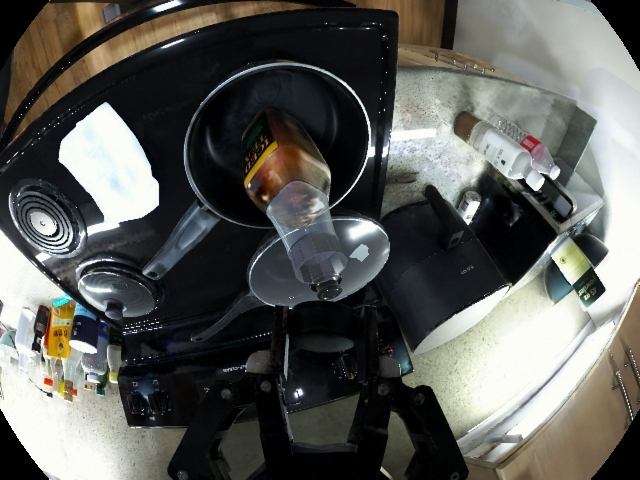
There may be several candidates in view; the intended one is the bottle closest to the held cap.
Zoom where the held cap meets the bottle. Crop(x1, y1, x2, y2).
crop(200, 200, 360, 360)
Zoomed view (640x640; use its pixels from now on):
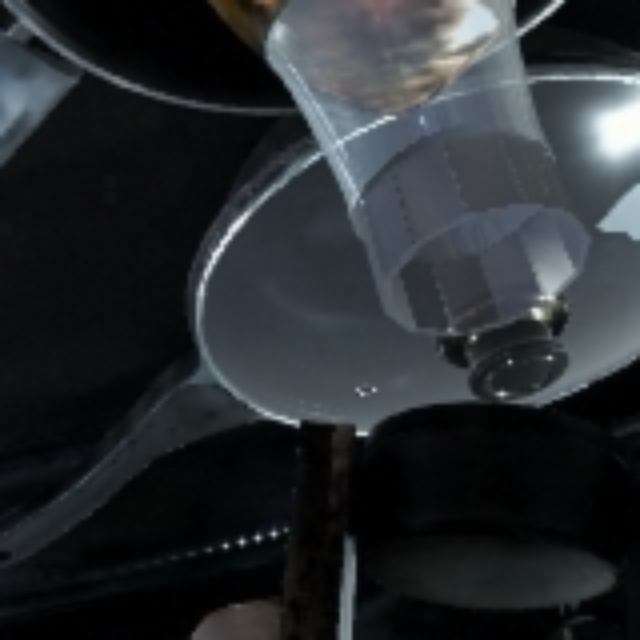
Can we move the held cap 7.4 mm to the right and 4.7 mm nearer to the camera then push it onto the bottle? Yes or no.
No. Tilt the held cap's rear end 19° to the right and 5° further from the camera, pivoting on its leading end. Then make that move, and slide it straight on.
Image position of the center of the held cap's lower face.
(500, 453)
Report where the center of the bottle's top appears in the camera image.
(487, 275)
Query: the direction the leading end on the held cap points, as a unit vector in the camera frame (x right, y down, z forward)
[0.05, -0.75, 0.66]
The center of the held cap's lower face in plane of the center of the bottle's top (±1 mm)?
no
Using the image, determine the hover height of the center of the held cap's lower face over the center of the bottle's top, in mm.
27.3
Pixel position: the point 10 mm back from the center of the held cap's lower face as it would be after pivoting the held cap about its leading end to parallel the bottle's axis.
(521, 513)
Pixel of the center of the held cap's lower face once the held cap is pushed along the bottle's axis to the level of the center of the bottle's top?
(449, 305)
